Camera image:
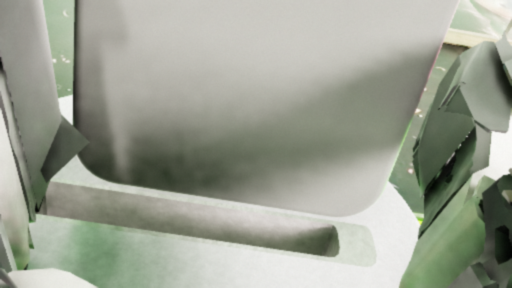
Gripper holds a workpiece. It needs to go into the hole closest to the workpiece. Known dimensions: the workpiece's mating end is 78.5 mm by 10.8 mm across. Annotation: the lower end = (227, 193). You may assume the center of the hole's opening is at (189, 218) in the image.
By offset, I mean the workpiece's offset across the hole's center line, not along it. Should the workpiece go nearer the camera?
Yes

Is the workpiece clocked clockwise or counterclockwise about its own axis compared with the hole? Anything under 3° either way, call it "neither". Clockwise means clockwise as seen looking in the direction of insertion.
neither

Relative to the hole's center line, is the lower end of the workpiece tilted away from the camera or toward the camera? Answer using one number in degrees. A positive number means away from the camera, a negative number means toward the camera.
-6

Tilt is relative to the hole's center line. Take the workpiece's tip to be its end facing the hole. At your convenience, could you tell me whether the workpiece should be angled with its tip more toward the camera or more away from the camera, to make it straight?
Away
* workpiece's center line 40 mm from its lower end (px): (256, 50)
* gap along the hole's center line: 5.2 mm
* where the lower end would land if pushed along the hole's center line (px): (224, 207)
